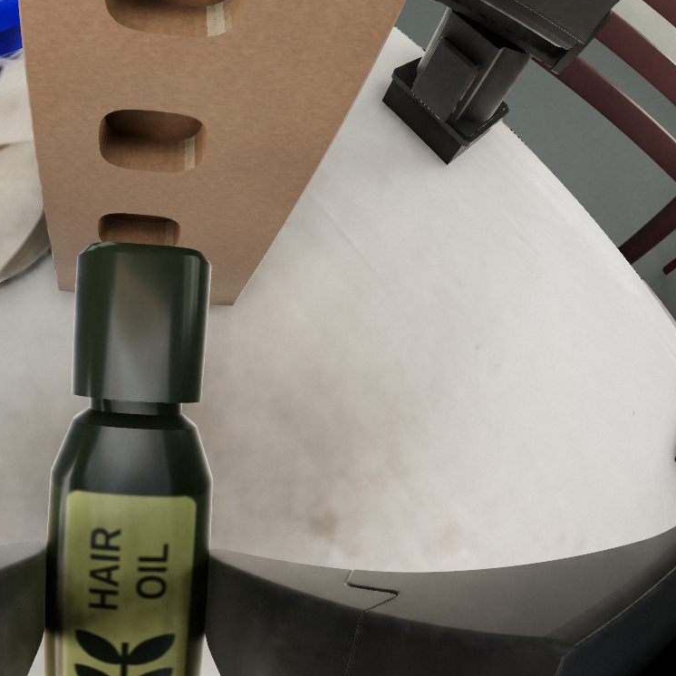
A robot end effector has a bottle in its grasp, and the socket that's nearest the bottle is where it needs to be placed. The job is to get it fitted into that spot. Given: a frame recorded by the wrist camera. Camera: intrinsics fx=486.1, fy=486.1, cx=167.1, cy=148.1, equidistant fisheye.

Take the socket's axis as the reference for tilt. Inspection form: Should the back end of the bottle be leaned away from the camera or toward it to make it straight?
The back end should be leaned 14° toward the camera.
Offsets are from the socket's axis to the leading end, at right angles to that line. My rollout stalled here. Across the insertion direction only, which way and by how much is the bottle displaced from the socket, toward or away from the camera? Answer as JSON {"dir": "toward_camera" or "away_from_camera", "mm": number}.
{"dir": "toward_camera", "mm": 12.0}
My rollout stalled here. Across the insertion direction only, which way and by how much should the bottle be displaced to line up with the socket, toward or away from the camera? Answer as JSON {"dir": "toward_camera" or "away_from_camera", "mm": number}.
{"dir": "away_from_camera", "mm": 12.0}
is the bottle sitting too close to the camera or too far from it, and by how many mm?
too close to the camera, 12.0 mm
